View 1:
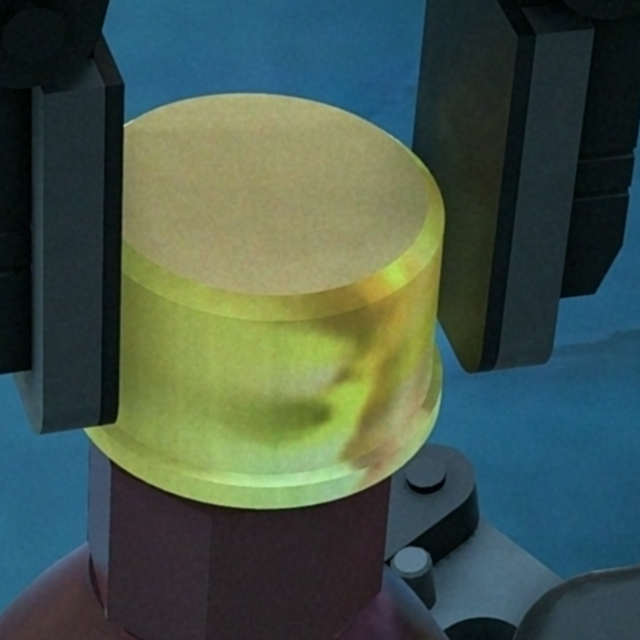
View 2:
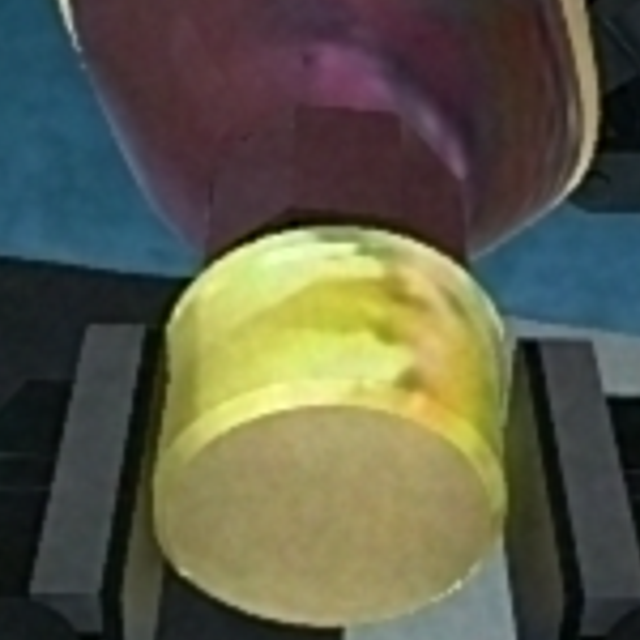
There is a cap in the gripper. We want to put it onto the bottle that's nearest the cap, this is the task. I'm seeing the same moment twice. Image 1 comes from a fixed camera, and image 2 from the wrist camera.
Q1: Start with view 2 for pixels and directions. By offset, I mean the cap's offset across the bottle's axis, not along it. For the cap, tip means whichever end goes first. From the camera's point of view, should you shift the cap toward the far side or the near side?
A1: The near side
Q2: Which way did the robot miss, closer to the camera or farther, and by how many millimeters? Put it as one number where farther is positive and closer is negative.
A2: +1.6 mm
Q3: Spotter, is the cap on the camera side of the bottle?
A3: No
